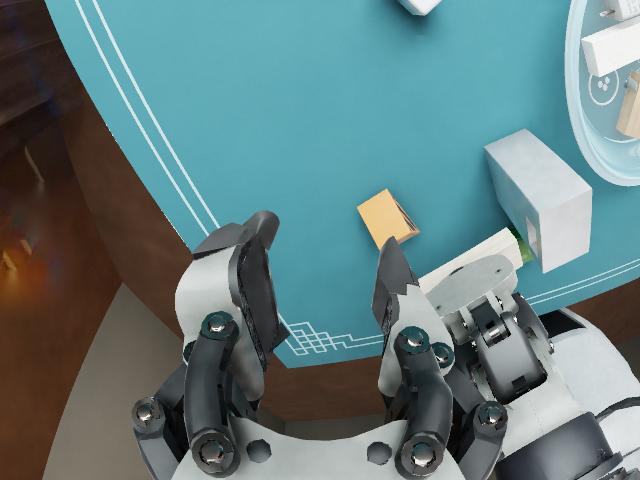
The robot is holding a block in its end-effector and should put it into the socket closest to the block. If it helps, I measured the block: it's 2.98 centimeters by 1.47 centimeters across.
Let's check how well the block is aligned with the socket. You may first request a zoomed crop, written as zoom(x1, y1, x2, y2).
zoom(470, 180, 570, 280)
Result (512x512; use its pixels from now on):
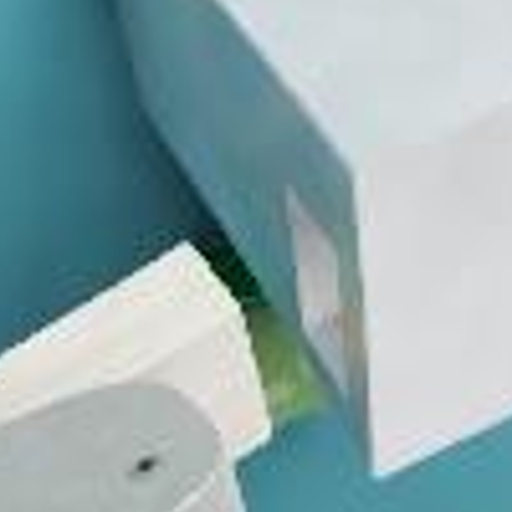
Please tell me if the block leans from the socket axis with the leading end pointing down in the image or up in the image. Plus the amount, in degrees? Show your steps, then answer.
Leading end at (233, 341)
10 mm back along its center line: (174, 377)
If it were straight, that would be at (170, 369)
The difference has a component of 9.8 px down in the image
At about 7.29 px/mm, that's 9.8 / 7.29 = 1.3 mm
Its tail end leans asin(1.3 / 10) = 7° that way, so its leading end points up in the image
Answer: up, 7 degrees
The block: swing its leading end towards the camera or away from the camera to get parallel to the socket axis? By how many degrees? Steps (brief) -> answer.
If it were straight, the block would be seen about 79° from end-on
It's seen about 79° from end-on
Its tail end leans 79 - 79 = 0°
Answer: 0 degrees
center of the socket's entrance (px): (318, 293)
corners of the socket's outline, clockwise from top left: (284, 179), (335, 252), (347, 401), (303, 328)
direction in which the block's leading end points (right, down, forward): [0.81, -0.50, -0.32]
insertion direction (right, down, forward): [0.85, -0.38, -0.36]
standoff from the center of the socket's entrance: 14.6 mm
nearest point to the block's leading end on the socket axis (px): (228, 333)
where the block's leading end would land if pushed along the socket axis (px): (323, 300)
